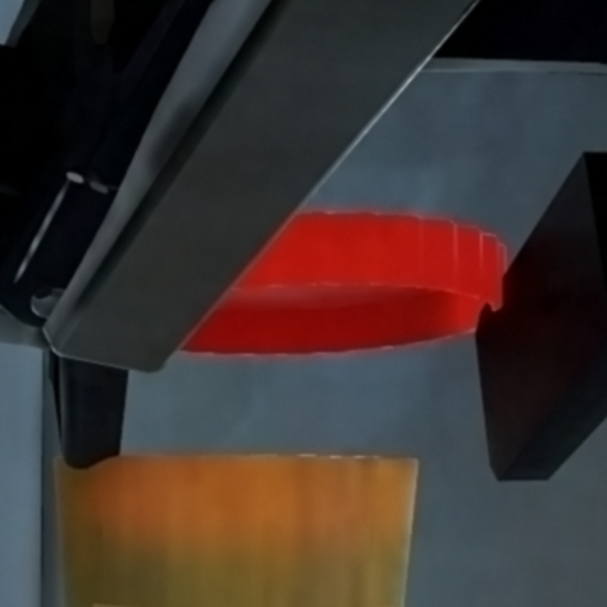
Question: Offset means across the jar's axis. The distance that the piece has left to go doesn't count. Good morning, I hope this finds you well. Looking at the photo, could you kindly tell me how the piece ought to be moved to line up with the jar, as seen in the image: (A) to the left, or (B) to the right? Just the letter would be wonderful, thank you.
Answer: A
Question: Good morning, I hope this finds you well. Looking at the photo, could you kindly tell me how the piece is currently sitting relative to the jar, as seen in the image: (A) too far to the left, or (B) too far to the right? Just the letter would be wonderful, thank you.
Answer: B
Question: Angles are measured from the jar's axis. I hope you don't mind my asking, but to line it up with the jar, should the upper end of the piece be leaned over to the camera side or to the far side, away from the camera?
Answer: Camera side
